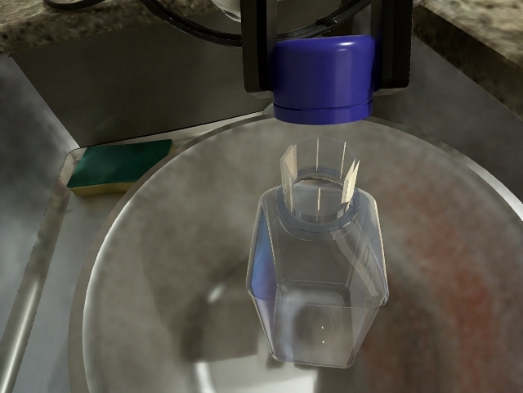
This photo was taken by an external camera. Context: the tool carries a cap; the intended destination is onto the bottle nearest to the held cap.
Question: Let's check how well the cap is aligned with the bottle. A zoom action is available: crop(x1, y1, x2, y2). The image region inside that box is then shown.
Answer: crop(200, 10, 450, 260)
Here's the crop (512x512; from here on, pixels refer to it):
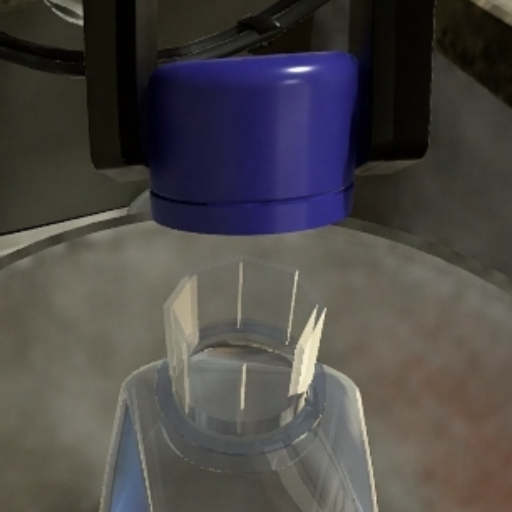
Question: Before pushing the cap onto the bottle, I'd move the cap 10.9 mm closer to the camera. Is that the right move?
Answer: No. Tilt the cap's back end 23° closer to the camera, pivoting on its leading end. Then make that move, and slide it straight on.
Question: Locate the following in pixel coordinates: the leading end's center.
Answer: (248, 209)
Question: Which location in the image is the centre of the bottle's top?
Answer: (242, 306)
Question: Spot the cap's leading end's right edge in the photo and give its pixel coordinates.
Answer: (350, 207)
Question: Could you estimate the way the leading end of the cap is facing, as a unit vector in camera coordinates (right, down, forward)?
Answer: [0.07, 0.88, 0.46]
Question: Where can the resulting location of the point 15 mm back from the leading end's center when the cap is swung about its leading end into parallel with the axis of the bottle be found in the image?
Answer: (252, 121)
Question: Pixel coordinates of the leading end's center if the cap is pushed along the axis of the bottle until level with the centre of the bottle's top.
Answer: (245, 262)
